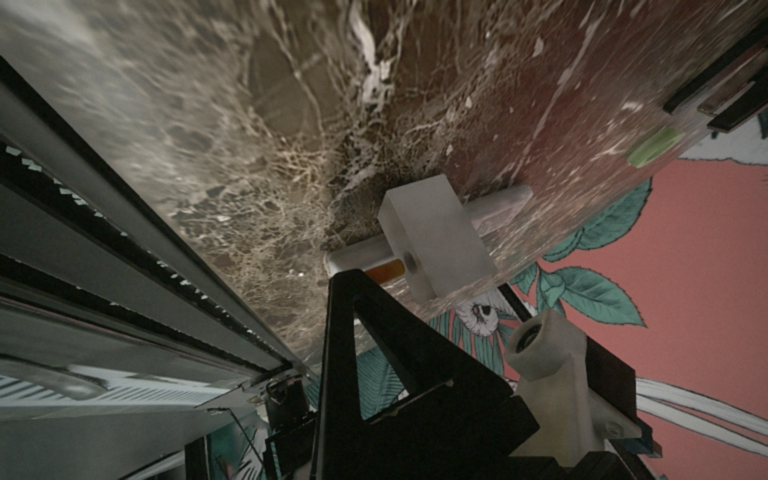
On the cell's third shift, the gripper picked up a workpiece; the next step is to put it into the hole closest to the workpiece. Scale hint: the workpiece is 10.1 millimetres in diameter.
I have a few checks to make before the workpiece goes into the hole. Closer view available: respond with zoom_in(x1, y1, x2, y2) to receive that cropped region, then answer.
zoom_in(350, 220, 450, 320)
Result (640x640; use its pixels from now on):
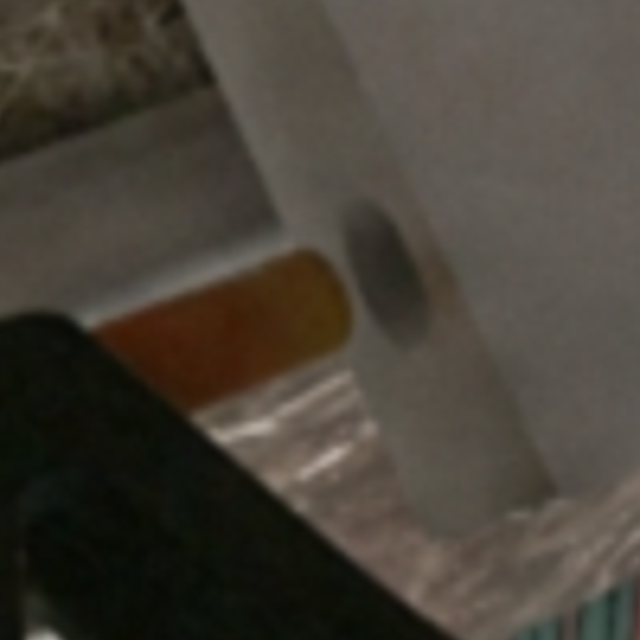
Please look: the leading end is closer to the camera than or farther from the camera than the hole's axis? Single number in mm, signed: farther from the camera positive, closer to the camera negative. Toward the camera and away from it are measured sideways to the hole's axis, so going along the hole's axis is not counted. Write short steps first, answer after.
Leading end at (329, 294), hole at (384, 274)
Gap along the axis ≈ 1.7 mm
Pushed straight in, it lands at (345, 288)
Its miss has a component of 40.6 px farther from the camera
Scale that way ≈ 3.96 px/mm
Offset = 40.6 / 3.96 = 10.3 mm
Final answer: 10.3
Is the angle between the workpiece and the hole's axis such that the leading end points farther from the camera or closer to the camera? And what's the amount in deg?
14° farther
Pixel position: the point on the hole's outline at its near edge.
(414, 261)
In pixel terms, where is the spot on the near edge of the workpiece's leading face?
(358, 283)
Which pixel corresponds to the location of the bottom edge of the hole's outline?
(418, 356)
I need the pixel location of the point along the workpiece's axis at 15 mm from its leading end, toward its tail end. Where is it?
(193, 350)
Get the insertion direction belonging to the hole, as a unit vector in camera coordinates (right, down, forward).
[0.90, -0.32, 0.30]
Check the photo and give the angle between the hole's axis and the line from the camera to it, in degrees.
69
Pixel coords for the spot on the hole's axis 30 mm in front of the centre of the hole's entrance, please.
(53, 408)
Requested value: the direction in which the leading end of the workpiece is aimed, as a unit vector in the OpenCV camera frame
[0.81, -0.26, 0.52]
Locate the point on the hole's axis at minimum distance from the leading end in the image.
(366, 281)
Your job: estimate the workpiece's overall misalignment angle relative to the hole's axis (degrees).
14
